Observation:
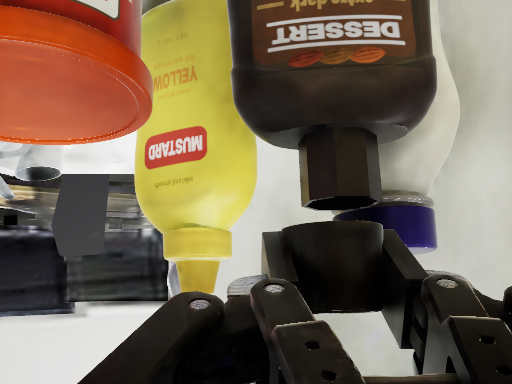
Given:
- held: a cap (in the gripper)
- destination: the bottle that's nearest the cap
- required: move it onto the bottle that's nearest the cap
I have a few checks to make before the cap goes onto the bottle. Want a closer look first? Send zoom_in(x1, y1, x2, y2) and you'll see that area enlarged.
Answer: zoom_in(240, 150, 440, 350)
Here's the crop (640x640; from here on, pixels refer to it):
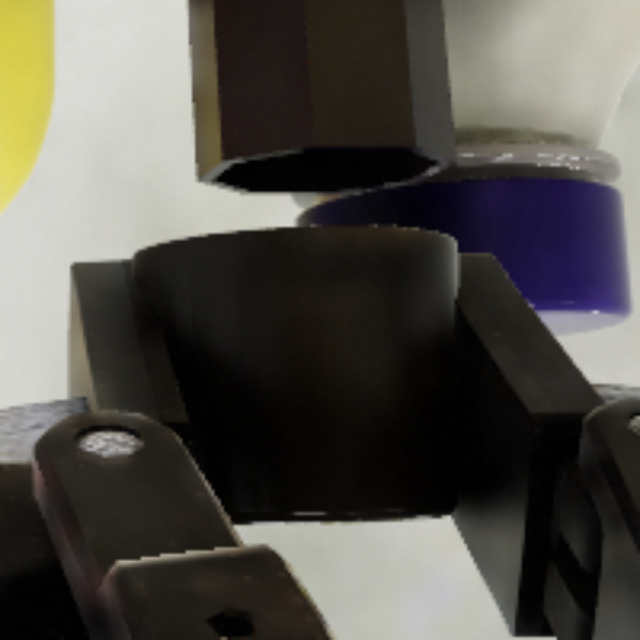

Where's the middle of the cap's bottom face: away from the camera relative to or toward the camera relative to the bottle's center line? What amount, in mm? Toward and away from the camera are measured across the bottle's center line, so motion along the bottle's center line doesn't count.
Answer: Toward, 5.2 mm

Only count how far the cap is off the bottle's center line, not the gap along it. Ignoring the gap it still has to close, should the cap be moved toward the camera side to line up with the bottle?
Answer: No

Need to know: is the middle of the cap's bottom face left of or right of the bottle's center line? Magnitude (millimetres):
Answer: Left, 3.9 mm

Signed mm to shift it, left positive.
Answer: -3.9 mm

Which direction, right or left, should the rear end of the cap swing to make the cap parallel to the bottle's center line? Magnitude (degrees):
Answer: 0°

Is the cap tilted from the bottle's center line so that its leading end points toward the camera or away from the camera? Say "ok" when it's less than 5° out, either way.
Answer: ok

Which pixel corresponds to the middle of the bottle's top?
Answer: (325,171)

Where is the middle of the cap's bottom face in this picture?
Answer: (291,249)

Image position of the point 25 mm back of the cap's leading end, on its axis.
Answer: (307,507)

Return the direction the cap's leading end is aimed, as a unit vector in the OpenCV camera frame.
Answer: [-0.03, -0.98, 0.21]

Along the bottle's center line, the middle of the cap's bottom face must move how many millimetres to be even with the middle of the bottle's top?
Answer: 8.6 mm

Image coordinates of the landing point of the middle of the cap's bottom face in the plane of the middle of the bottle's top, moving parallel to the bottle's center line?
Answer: (286,164)

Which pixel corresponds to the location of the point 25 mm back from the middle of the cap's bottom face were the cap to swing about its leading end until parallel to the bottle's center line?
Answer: (309,507)
